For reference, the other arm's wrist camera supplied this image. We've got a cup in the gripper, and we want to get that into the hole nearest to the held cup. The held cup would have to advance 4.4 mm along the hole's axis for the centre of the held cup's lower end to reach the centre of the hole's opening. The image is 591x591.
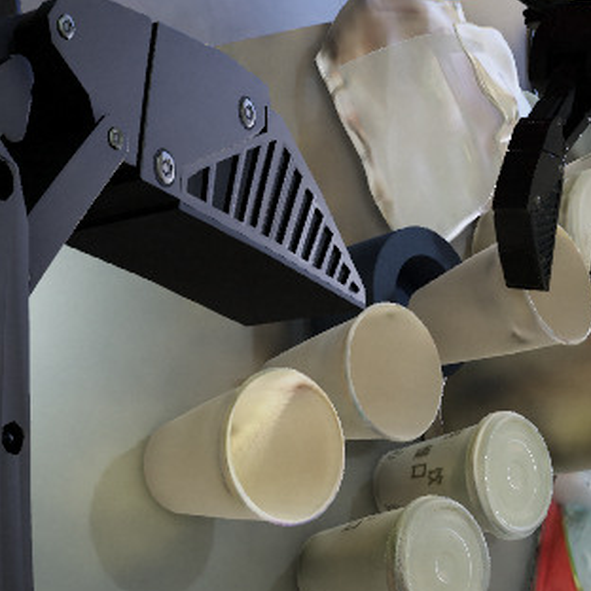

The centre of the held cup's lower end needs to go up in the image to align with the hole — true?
yes
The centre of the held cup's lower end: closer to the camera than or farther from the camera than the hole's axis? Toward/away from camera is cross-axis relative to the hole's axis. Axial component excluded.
closer
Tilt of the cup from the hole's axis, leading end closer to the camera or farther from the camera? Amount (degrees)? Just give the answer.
closer, 2.4 degrees
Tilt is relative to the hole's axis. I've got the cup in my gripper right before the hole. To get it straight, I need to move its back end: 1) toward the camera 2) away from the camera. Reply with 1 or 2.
1
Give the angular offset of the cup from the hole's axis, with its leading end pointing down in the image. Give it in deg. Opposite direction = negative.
5.8
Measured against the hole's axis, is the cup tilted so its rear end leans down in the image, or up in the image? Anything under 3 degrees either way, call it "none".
up
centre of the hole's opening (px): [428, 301]
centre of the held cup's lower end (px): [433, 326]
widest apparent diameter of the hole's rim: 96 px
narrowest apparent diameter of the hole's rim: 62 px
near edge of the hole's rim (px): [396, 309]
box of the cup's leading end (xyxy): [406, 287, 459, 365]
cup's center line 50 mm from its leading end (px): [493, 303]
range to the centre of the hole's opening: 67.3 cm
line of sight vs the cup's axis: 52.6 degrees
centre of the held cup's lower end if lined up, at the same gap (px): [433, 300]
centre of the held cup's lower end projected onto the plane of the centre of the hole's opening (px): [428, 327]
